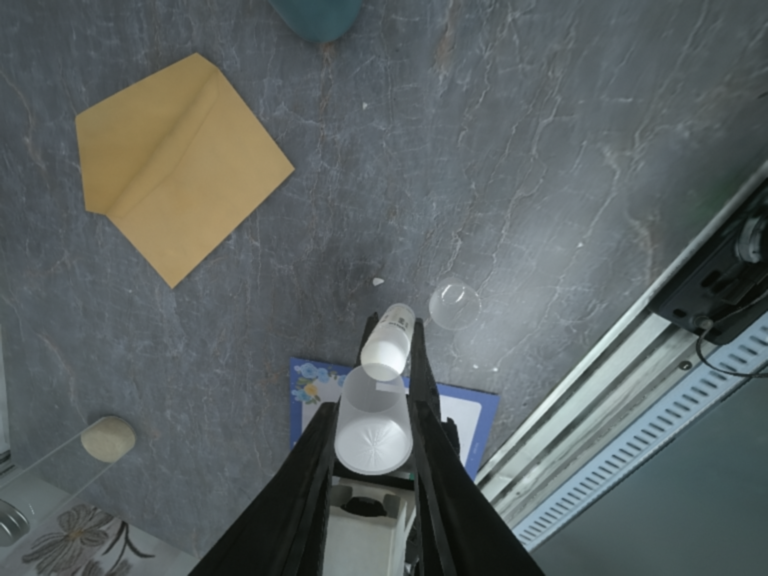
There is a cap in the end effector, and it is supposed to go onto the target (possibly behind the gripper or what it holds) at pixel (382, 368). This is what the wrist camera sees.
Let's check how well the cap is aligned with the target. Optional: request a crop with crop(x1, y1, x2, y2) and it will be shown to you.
crop(280, 270, 460, 450)
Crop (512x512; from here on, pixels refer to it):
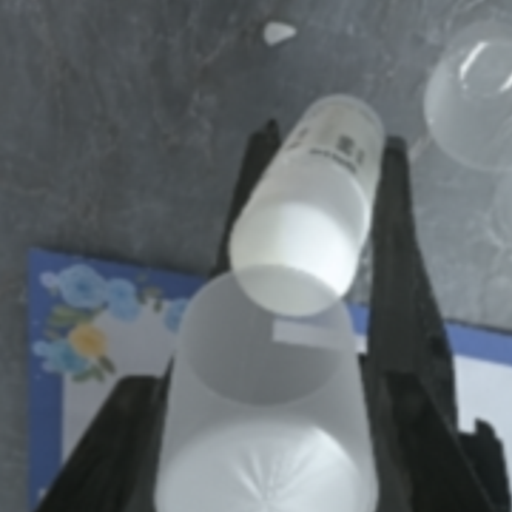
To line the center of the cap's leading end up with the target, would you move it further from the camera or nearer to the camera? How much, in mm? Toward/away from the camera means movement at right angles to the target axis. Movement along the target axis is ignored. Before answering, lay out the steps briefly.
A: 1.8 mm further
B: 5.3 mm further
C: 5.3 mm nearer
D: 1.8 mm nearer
Leading end at (266, 339), target at (290, 279)
Gap along the axis ≈ 22.8 mm
Pushed straight on, it lands at (291, 252)
Its miss has a component of 25.9 px nearer to the camera
Scale that way ≈ 4.88 px/mm
Offset = 25.9 / 4.88 = 5.3 mm
So: B
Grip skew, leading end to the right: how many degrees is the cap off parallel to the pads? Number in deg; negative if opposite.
-1
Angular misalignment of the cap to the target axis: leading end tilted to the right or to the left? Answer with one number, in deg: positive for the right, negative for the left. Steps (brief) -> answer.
Leading end at (266, 339)
20 mm back along its center line: (266, 450)
If it were straight, that would be at (234, 447)
The difference has a component of 31.7 px to the right
At about 8.29 px/mm, that's 31.7 / 8.29 = 3.8 mm
Its rear end leans asin(3.8 / 20) = 11° that way, so its leading end points to the left
So: -11
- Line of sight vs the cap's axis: 39 degrees
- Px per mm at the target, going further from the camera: 4.8
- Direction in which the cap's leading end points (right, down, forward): [-0.04, -0.32, 0.95]
